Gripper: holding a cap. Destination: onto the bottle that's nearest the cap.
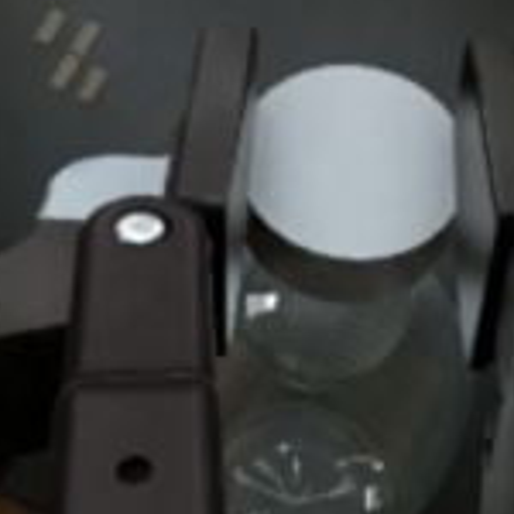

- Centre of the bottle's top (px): x=331, y=282
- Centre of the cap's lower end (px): x=345, y=206
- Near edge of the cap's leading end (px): x=329, y=302
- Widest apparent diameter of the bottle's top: 170 px
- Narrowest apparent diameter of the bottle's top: 159 px
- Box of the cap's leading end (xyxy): [236, 118, 452, 303]
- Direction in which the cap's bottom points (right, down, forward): [-0.09, 0.53, 0.84]
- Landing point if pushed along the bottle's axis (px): x=337, y=254

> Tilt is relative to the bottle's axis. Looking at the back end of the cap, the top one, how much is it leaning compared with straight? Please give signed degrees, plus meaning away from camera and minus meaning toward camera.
+6.6°

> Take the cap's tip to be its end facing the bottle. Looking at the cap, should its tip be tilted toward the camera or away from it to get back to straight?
away

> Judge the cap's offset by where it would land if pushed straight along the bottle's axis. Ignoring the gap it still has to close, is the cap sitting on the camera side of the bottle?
No

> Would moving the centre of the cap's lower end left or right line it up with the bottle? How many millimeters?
0 mm

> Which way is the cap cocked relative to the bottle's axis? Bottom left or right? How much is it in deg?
0.0°
